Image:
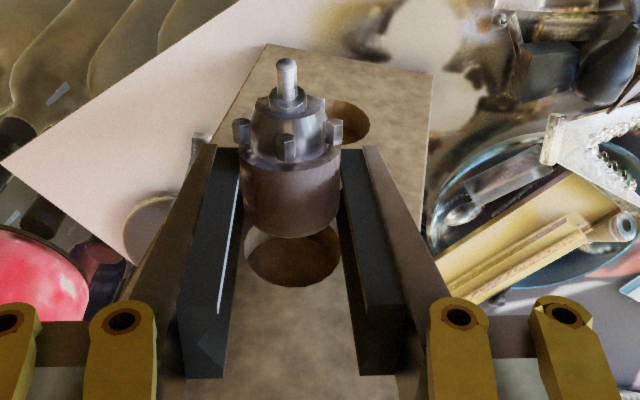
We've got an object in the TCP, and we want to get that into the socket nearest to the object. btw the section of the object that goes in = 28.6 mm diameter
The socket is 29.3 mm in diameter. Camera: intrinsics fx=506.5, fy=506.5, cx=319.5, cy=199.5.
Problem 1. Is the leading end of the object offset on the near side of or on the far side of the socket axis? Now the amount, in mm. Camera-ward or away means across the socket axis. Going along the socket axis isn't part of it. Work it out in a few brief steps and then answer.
Leading end at (292, 212), socket at (293, 246)
Gap along the axis ≈ 5.8 mm
Pushed straight in, it lands at (291, 224)
Its miss has a component of 22.2 px to the far side
Scale that way ≈ 2.48 px/mm
Offset = 22.2 / 2.48 = 9.0 mm
Answer: far side, 9.0 mm

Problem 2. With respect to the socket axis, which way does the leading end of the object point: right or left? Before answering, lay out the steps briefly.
Leading end at (292, 212)
30 mm back along its center line: (288, 123)
If it were straight, that would be at (297, 135)
The difference has a component of 10.3 px left
At about 3.71 px/mm, that's 10.3 / 3.71 = 2.8 mm
Its back end leans asin(2.8 / 30) = 5° that way, so its leading end points right
Answer: right

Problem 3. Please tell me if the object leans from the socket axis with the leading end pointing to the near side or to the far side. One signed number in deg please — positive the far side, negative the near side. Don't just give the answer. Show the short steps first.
If it were straight, the object would be seen about 43° from end-on
It's seen about 55° from end-on
Its back end leans 55 - 43 = 12° to the far side, so its leading end points to the near side
Answer: -12

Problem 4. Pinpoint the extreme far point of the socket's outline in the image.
(295, 210)

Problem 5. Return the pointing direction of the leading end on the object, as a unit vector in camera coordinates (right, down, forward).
[0.00, 0.83, 0.56]

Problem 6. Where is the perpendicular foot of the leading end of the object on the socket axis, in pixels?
(294, 234)
